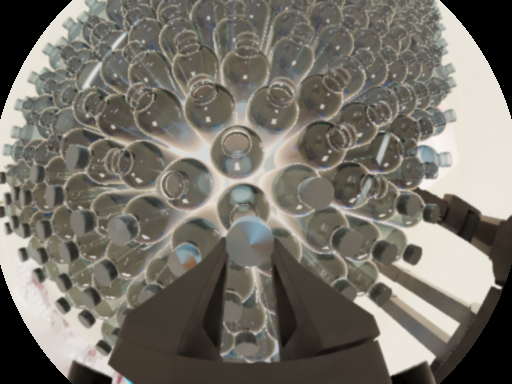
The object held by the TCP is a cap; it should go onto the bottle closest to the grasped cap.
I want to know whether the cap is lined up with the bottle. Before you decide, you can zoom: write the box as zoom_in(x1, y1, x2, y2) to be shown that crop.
zoom_in(200, 190, 300, 290)
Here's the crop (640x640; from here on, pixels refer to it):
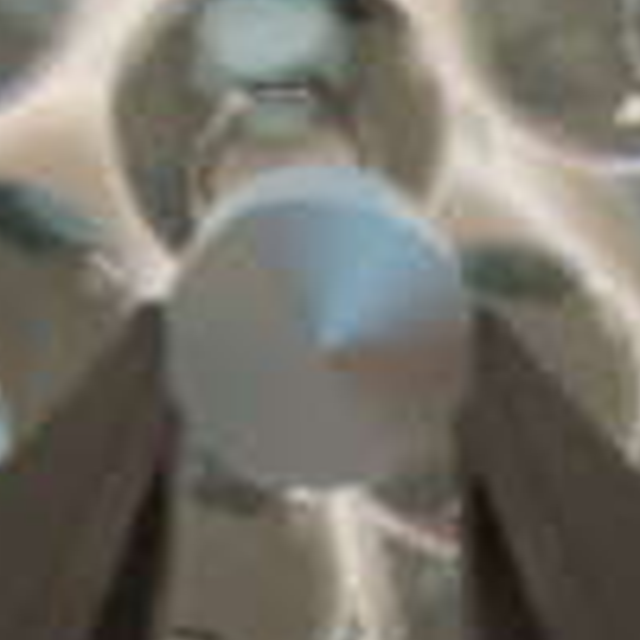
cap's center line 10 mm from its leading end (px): (318, 328)
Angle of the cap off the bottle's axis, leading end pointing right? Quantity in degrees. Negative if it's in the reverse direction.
3.2
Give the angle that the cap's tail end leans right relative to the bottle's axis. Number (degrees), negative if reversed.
-3.2
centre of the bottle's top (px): (288, 198)
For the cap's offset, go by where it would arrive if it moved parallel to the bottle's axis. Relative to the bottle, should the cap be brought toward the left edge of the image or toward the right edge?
It should be brought toward the left edge.
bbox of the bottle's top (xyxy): [192, 103, 384, 288]
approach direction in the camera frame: [-0.09, -0.06, 0.99]
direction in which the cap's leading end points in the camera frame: [-0.03, -0.04, 1.00]
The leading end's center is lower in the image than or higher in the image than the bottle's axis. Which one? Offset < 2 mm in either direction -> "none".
lower
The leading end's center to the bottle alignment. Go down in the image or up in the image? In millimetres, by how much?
3.4 mm up
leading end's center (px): (318, 298)
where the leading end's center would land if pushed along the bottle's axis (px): (304, 223)
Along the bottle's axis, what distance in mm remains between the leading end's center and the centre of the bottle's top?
Unclear when looking along the axis: roughly 28 to 44 mm. A side view would help.
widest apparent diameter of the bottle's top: 193 px
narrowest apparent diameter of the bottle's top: 185 px
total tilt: 3.4 degrees
